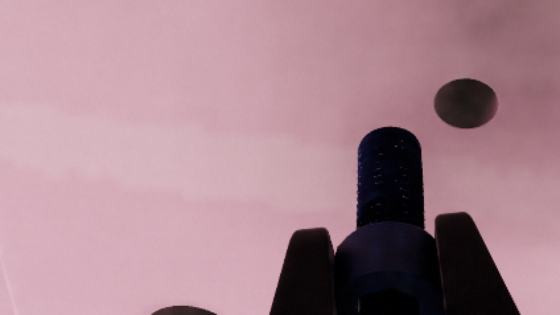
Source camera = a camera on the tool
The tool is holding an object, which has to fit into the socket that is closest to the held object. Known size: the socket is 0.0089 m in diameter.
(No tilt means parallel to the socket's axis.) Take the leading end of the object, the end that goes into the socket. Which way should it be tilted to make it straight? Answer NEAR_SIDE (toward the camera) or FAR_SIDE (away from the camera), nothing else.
NEAR_SIDE
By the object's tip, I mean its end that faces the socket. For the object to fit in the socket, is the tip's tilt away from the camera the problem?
Yes
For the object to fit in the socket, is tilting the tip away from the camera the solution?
No
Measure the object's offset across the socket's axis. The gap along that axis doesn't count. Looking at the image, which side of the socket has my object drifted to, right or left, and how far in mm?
Left, 10.0 mm
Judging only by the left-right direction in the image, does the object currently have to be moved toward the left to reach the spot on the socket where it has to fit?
No
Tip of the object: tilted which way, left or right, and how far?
4° to the left
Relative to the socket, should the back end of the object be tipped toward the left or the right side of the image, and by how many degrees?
Toward the left side, 4 degrees
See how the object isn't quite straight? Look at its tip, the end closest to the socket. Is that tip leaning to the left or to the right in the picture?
Left
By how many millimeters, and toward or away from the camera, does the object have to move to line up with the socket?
3.9 mm away from the camera.
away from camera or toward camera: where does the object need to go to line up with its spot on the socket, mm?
away from camera, 3.9 mm
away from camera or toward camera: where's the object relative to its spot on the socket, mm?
toward camera, 3.9 mm
